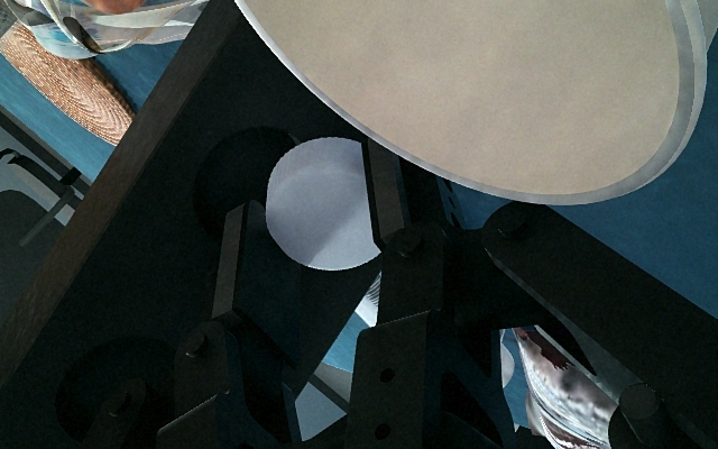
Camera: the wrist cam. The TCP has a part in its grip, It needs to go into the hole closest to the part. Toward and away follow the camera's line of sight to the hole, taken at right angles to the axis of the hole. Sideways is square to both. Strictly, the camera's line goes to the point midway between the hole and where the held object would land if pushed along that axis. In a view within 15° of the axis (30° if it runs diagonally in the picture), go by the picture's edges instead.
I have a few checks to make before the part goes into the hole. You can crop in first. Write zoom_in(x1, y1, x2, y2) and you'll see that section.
zoom_in(160, 0, 530, 370)
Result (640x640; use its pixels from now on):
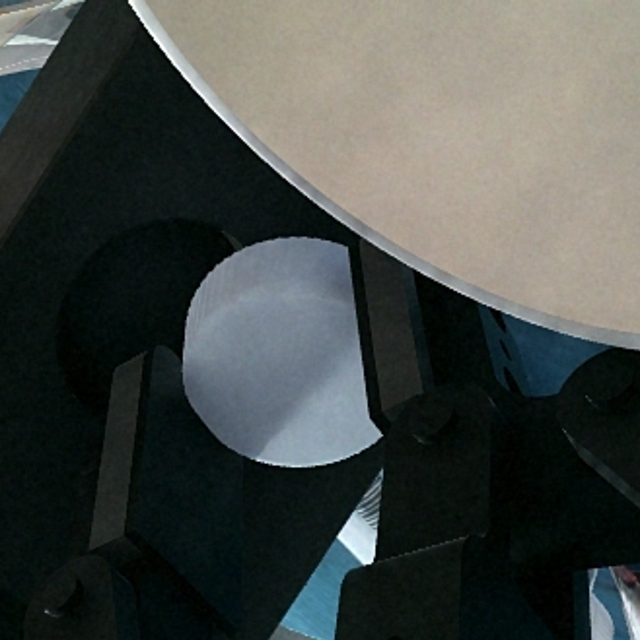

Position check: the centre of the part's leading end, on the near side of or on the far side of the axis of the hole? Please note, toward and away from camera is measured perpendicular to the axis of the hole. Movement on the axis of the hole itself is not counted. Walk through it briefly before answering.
Leading end at [298, 333], hole at [165, 328]
Gap along the axis ≈ 18.3 mm
Pushed straight in, it lands at [243, 294]
Its miss has a component of 40.0 px to the far side
Scale that way ≈ 5.74 px/mm
Offset = 40.0 / 5.74 = 7.0 mm
So: Far side

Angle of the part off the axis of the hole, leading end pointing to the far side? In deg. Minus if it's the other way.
12

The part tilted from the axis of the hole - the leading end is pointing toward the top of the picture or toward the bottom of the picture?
Up

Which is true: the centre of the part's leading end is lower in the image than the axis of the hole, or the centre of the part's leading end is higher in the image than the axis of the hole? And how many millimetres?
Higher, 11.2 mm

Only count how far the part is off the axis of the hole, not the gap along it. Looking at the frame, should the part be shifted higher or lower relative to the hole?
Lower
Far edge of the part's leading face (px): [368, 401]
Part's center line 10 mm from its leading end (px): [297, 374]
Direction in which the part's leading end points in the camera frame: [-0.02, -0.59, 0.81]
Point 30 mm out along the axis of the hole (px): [253, 402]
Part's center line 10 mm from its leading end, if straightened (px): [332, 357]
